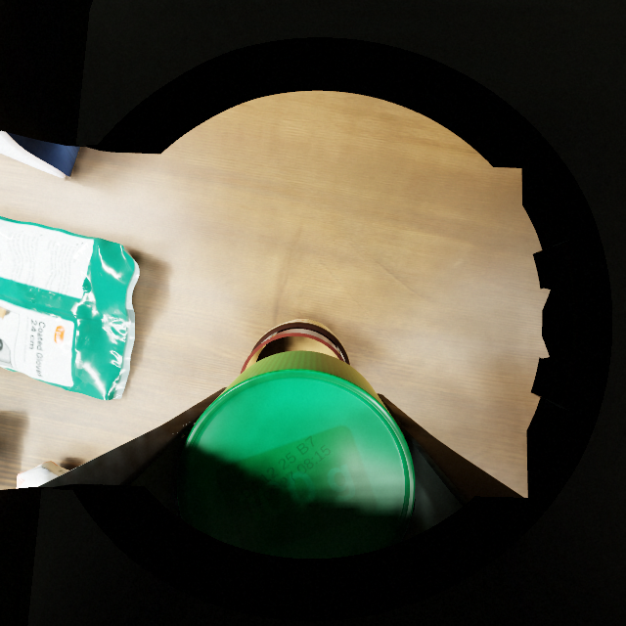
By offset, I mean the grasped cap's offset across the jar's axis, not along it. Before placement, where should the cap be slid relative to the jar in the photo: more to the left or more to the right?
It should be slid more to the left.
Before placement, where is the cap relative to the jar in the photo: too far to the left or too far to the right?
It's too far to the right.
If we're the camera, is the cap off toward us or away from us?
away from us
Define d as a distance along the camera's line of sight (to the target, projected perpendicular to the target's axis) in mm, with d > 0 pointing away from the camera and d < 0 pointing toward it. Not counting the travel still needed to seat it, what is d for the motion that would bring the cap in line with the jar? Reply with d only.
-7.2
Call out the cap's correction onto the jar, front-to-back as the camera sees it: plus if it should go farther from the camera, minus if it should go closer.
-7.2 mm
